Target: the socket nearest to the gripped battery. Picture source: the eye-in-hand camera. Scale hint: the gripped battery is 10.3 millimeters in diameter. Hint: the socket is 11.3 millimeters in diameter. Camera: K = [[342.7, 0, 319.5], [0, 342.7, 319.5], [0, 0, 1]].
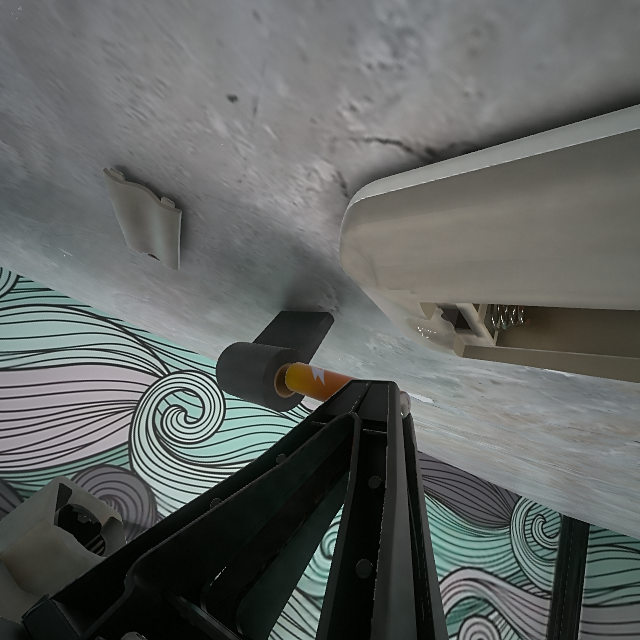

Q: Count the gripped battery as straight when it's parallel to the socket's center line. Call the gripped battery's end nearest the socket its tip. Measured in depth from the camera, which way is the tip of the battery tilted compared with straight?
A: Toward the camera
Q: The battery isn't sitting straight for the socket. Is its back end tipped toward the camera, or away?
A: Away
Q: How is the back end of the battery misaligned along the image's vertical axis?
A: Tilted down
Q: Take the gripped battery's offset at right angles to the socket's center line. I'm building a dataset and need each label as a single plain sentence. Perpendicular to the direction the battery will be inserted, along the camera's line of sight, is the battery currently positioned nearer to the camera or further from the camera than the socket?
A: It is positioned nearer to the camera.
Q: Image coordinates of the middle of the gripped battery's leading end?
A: (294, 376)
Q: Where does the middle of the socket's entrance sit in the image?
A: (287, 380)
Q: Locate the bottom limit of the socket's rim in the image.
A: (284, 395)
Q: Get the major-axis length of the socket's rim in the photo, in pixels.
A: 31 px
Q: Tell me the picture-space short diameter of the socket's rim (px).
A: 22 px
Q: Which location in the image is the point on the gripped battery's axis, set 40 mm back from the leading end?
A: (391, 407)
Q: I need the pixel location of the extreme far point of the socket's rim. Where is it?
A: (298, 382)
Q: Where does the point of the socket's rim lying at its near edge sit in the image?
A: (276, 377)
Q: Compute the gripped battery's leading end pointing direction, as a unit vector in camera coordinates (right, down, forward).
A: [-0.72, -0.10, 0.69]
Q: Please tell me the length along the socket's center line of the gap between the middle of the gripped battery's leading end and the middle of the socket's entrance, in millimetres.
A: 6.1 mm
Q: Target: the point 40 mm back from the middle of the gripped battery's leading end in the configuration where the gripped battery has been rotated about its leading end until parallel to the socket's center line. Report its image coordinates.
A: (391, 398)
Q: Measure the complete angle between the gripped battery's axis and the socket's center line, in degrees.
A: 4°
